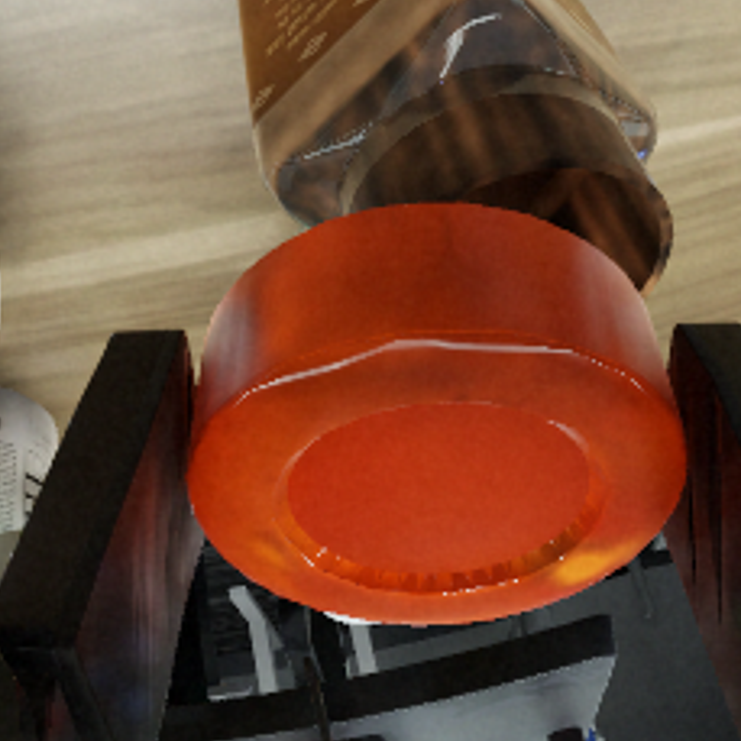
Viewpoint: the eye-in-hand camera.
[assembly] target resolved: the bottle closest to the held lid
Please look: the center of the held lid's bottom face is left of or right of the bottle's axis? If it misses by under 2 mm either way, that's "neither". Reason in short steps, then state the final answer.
Leading end at [431, 385], bottle at [524, 282]
Gap along the axis ≈ 14.3 mm
Pushed straight on, it lands at [400, 278]
Its miss has a component of 115.5 px left
Scale that way ≈ 9.07 px/mm
Offset = 115.5 / 9.07 = 12.7 mm
Final answer: left
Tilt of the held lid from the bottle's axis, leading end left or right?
right
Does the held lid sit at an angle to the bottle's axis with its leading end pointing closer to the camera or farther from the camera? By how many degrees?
farther, 11°
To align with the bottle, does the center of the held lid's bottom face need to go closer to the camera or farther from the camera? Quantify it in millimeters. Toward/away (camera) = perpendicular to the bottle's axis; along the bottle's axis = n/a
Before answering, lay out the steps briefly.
Leading end at [431, 385], bottle at [524, 282]
Gap along the axis ≈ 14.3 mm
Pushed straight on, it lands at [400, 278]
Its miss has a component of 44.2 px closer to the camera
Scale that way ≈ 5.64 px/mm
Offset = 44.2 / 5.64 = 7.8 mm
Final answer: farther, 7.8 mm
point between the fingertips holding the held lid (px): [431, 396]
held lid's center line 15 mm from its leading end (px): [441, 511]
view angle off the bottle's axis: 53°
